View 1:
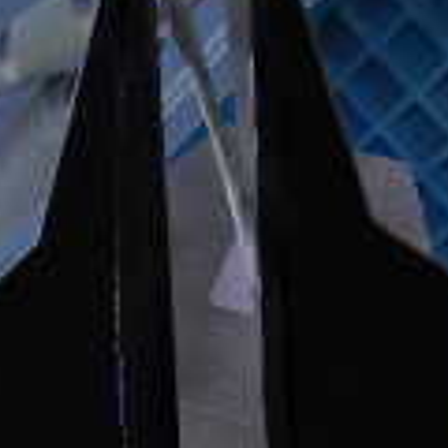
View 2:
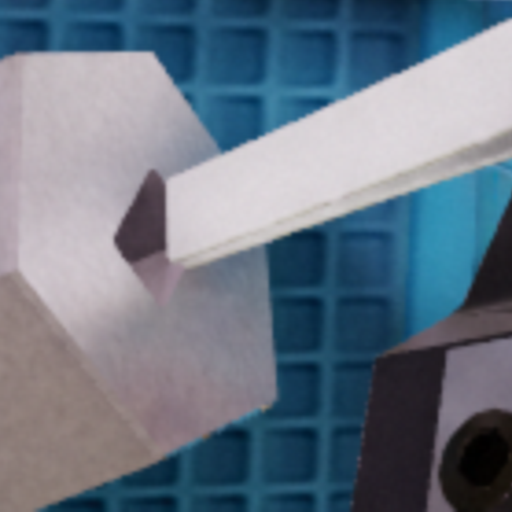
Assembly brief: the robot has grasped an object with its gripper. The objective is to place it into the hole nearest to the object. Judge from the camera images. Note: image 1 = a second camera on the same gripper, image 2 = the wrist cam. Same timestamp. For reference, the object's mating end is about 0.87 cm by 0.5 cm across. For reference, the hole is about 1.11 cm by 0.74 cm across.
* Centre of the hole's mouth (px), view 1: x=262, y=266
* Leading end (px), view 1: x=259, y=252
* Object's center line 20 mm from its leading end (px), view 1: x=236, y=133
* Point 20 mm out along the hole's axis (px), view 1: x=250, y=137
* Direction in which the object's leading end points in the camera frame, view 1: [0.18, 0.51, 0.84]
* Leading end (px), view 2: x=178, y=223
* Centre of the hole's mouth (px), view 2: x=157, y=236
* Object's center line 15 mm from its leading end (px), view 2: x=333, y=161
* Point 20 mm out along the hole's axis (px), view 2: x=370, y=145
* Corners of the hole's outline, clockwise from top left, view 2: x=152, y=165, x=200, y=231, x=163, y=311, x=110, y=241
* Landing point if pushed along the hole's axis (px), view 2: x=156, y=233
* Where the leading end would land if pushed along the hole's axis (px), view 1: x=260, y=265

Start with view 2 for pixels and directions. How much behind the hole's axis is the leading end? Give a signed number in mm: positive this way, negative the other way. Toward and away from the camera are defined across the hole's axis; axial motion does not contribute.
0.0

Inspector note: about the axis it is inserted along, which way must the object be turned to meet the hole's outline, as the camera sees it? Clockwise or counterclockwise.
clockwise

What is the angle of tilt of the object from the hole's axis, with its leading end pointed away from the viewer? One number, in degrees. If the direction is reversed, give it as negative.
+4.4

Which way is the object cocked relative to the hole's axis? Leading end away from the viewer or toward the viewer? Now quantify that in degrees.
4.4 degrees away
